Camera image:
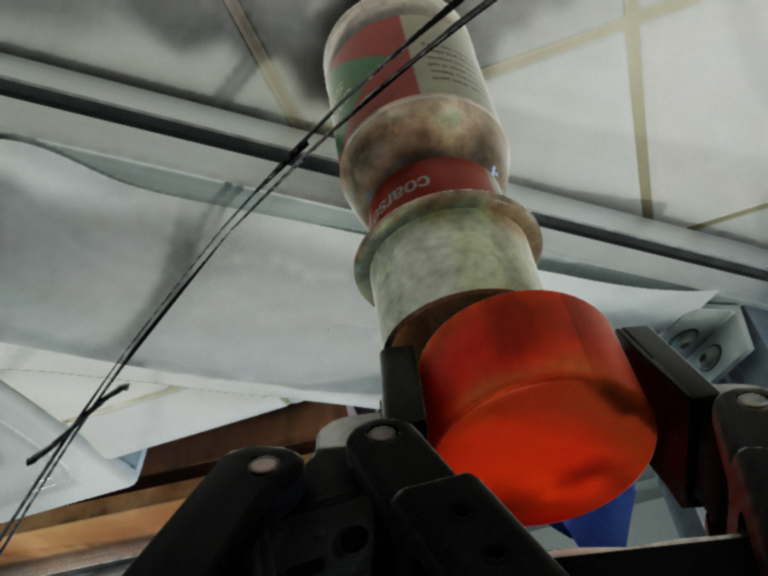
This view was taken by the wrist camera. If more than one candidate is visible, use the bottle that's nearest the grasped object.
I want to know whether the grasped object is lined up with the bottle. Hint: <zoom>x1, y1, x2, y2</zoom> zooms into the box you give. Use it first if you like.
<zoom>240, 156, 660, 576</zoom>
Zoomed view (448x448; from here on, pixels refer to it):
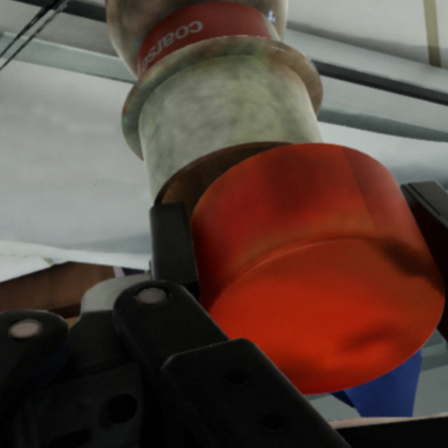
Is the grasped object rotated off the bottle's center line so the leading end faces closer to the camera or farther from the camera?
farther
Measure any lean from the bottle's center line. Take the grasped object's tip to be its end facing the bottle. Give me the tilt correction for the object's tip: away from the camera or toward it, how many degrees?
Toward the camera, 13°
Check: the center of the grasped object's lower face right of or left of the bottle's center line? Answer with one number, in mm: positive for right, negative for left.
8.3
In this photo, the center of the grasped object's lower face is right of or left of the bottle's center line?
right
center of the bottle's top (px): (244, 201)
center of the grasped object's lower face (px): (295, 226)
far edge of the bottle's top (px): (259, 247)
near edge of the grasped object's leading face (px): (275, 146)
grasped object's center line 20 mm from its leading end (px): (319, 304)
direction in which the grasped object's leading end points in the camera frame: [-0.08, -0.62, 0.78]
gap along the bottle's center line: 7.5 mm
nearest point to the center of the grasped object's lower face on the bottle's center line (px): (252, 232)
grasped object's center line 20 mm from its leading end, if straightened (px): (321, 317)
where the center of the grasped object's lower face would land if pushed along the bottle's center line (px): (286, 196)
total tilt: 13°
